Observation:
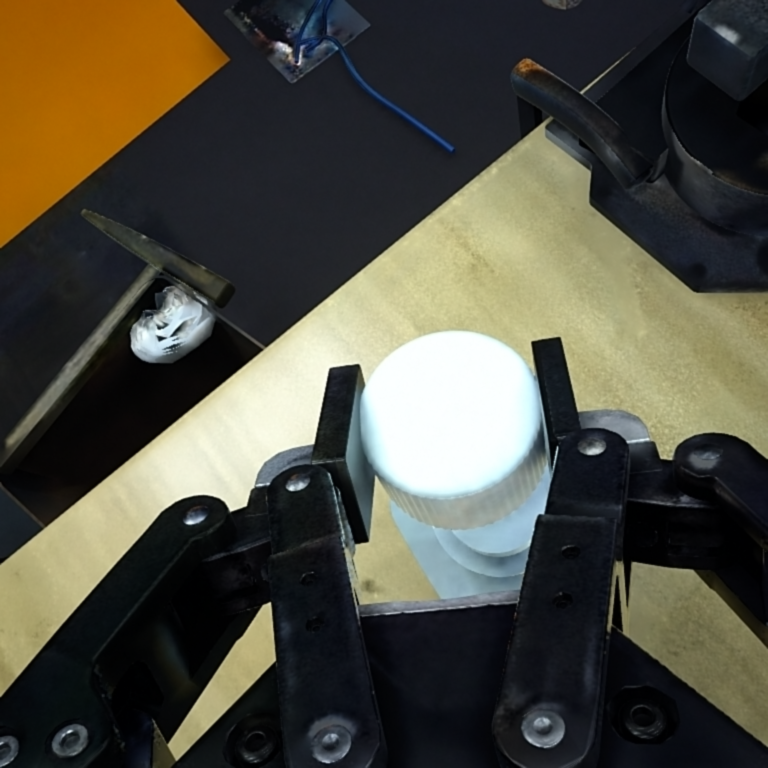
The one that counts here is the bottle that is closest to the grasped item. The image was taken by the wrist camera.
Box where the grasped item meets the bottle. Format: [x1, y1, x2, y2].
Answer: [280, 270, 600, 590]
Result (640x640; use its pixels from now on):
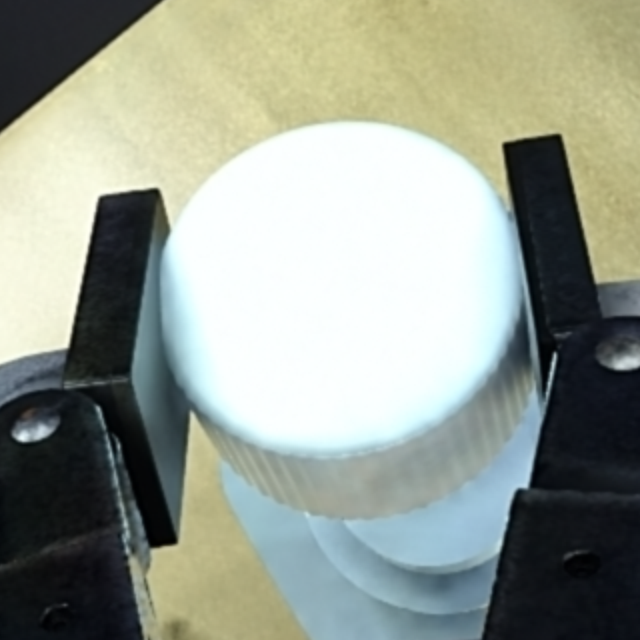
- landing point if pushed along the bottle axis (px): (392, 406)

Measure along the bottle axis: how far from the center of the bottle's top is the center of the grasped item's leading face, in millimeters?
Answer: Hard to tell from nearly end-on: roughly 24 to 48 mm. A side view would settle it.
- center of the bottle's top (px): (427, 459)

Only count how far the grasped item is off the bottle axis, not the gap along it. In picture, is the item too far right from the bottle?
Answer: No

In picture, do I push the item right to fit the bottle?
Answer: Yes
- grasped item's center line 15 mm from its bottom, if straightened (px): (344, 324)
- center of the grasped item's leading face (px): (361, 353)
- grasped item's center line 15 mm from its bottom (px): (340, 298)
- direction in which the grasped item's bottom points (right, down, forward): [0.23, 0.46, 0.86]

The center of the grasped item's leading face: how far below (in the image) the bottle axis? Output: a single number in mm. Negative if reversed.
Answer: -7

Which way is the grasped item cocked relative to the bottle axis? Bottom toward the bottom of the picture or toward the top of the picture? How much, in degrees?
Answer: 11° down

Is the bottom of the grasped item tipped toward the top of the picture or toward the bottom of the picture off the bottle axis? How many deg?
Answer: 11° down
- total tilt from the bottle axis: 11°
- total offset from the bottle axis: 9 mm
